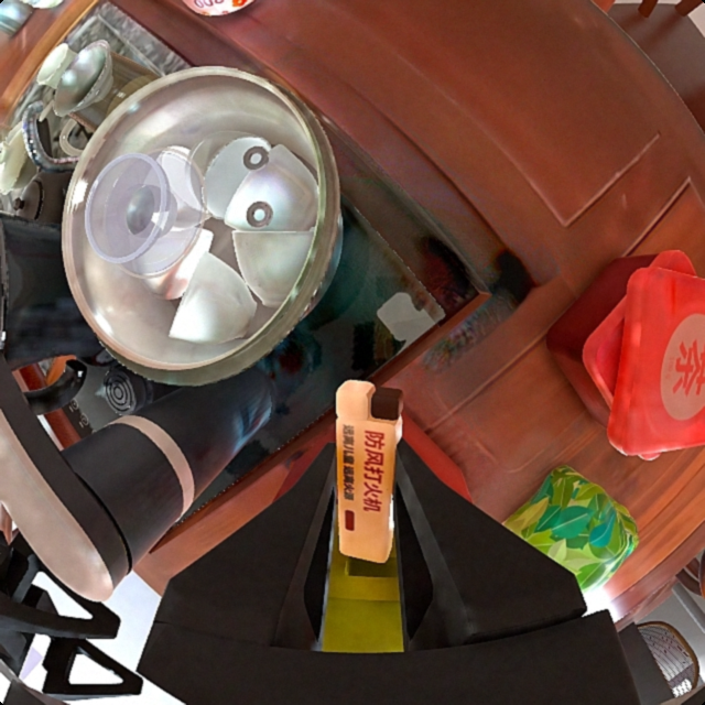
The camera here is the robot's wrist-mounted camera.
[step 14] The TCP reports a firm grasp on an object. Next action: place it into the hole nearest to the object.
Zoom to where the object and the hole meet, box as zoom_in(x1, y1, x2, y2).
zoom_in(230, 390, 510, 670)
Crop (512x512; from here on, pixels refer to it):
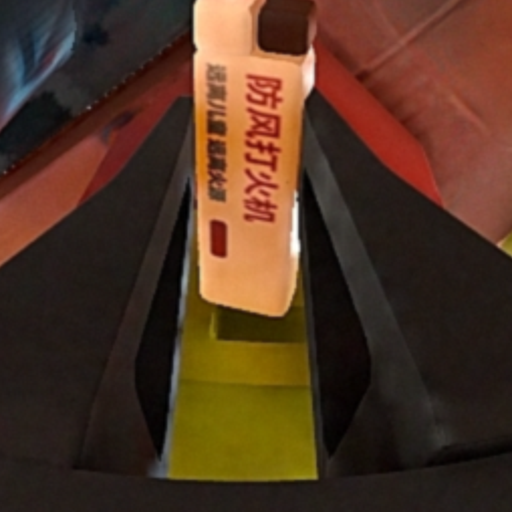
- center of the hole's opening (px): [260, 323]
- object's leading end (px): [247, 296]
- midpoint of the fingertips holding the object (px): [245, 118]
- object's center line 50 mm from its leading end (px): [253, 111]
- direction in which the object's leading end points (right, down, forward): [0.00, 0.96, 0.27]
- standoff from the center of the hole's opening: 9 mm
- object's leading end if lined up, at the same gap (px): [261, 297]
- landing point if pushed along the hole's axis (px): [247, 322]
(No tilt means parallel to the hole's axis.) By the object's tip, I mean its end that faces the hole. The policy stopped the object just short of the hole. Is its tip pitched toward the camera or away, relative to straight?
Its tip is pitched away from the camera.
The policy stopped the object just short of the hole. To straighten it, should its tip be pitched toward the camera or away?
Its tip should be pitched toward the camera.
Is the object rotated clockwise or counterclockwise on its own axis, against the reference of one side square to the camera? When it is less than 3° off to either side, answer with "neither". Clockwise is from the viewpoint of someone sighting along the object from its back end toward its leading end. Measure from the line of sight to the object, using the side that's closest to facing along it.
clockwise
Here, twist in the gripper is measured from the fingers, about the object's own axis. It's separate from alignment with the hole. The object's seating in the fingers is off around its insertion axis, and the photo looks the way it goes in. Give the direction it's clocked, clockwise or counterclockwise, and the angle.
clockwise, 17.4°
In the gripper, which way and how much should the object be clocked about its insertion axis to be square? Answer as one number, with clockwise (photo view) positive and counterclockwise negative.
-17.4°
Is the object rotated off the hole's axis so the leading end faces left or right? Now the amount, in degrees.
left, 1.3°
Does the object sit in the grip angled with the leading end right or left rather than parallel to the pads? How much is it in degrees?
right, 0.1°
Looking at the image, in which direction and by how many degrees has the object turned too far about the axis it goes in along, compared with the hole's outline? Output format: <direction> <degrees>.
clockwise 12.4
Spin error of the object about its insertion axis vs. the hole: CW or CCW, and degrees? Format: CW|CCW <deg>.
CW 12.4
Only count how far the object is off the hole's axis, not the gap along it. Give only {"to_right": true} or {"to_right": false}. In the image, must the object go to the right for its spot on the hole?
{"to_right": true}
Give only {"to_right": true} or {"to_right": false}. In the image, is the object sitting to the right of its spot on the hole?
{"to_right": false}
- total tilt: 5.1°
